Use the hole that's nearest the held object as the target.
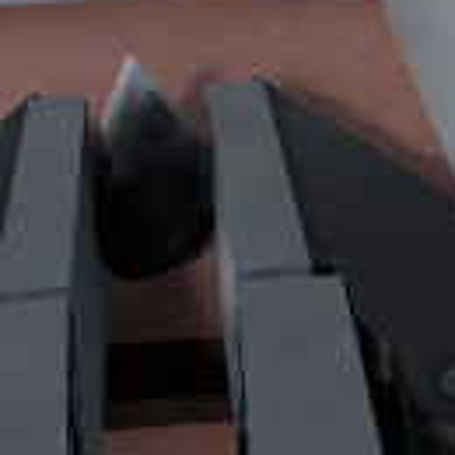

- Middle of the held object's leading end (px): [153, 258]
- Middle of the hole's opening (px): [158, 369]
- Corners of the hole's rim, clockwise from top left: [79, 346], [236, 335], [242, 393], [76, 405]
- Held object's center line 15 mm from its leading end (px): [148, 146]
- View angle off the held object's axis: 47 degrees
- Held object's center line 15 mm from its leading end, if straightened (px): [145, 139]
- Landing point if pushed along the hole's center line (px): [157, 308]

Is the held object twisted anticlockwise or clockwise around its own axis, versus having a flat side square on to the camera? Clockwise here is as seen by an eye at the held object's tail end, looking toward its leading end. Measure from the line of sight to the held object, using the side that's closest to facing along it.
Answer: Anticlockwise

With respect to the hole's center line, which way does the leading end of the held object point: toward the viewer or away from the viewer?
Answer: Away

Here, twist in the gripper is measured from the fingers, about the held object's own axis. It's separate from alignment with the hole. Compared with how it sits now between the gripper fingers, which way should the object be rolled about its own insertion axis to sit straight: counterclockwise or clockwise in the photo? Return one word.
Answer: clockwise

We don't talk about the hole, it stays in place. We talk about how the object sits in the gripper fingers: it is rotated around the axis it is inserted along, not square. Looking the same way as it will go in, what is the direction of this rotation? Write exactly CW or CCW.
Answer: CCW

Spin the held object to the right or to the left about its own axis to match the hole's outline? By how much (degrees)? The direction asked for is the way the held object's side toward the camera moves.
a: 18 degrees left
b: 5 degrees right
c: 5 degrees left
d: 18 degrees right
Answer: a

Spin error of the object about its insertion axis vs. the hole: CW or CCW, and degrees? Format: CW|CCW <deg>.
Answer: CCW 18

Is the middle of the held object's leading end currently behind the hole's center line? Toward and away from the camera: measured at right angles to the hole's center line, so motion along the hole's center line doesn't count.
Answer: Yes

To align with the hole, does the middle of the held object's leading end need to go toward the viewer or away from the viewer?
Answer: Toward
